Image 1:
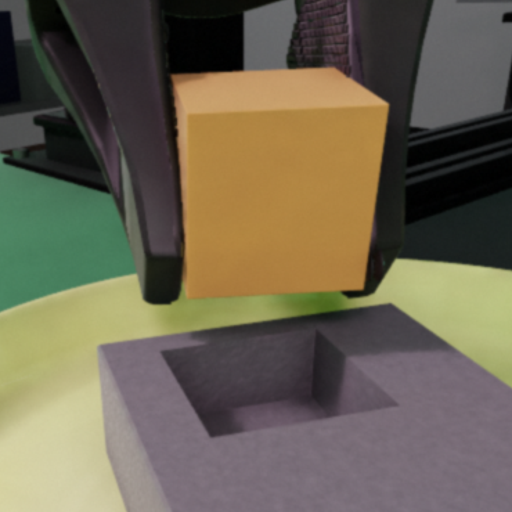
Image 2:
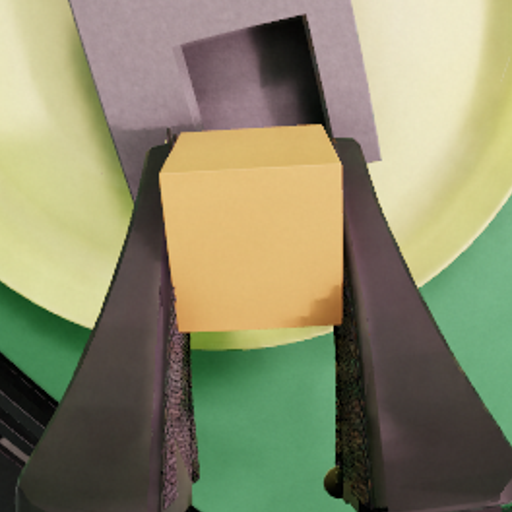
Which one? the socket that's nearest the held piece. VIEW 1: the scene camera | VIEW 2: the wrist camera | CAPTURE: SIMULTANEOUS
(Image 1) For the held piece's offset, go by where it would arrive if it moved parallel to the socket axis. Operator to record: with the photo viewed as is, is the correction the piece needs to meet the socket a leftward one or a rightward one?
Rightward
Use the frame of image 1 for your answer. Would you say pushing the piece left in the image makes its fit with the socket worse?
Yes
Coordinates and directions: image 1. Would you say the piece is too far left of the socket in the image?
Yes
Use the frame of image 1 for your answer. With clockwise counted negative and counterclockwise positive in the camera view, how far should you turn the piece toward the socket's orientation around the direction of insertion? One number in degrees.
+10°
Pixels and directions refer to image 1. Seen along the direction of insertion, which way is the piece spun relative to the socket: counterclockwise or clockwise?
It's spun clockwise.
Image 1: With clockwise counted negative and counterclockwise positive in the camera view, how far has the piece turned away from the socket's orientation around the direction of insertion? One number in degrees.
-10°
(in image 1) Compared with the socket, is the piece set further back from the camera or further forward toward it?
Further back
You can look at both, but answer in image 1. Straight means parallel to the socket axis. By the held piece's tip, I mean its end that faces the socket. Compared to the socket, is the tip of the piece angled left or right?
Left.
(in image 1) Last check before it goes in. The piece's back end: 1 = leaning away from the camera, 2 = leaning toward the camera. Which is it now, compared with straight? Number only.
2
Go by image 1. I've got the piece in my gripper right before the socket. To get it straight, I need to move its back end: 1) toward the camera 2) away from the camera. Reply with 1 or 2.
2
